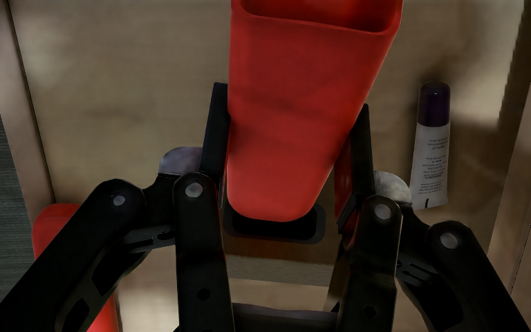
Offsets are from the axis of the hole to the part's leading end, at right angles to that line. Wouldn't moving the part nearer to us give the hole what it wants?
Yes
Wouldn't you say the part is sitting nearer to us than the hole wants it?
No
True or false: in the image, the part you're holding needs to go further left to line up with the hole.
False
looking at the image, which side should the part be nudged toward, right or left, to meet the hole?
right
